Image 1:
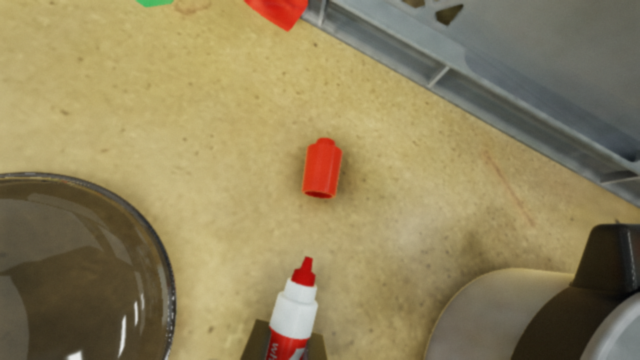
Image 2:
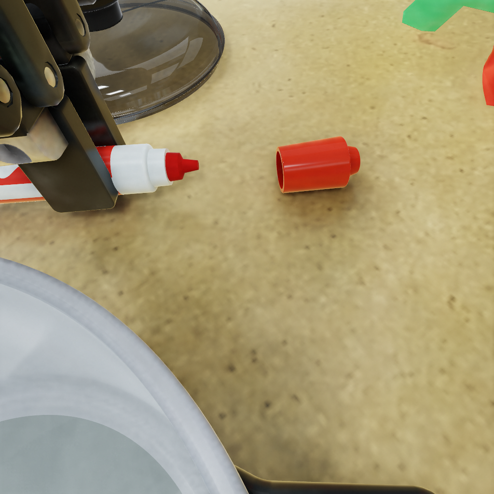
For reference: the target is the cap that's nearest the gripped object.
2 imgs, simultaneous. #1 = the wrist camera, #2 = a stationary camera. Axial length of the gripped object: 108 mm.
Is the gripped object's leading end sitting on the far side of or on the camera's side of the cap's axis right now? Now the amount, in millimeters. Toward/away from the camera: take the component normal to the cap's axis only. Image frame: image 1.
camera's side, 6.6 mm

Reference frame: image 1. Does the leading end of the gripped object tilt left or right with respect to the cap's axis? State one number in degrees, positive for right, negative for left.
7

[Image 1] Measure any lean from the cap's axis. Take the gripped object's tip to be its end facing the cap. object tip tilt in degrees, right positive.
7
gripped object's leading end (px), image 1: (309,257)
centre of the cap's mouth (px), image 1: (318,194)
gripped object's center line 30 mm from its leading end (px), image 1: (288,336)
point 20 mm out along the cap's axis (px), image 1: (312,237)
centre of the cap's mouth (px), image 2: (279,170)
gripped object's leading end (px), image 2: (198,164)
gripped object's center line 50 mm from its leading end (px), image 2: (55,174)
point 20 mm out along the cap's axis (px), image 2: (224,177)
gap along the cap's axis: 28.2 mm
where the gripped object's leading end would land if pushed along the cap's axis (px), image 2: (279,154)
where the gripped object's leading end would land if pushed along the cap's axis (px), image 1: (318,191)

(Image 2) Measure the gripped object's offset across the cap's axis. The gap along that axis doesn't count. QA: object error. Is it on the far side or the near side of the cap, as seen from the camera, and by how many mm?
Near side, 3.8 mm

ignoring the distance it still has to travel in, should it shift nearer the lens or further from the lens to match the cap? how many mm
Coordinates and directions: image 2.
further from the lens, 3.8 mm
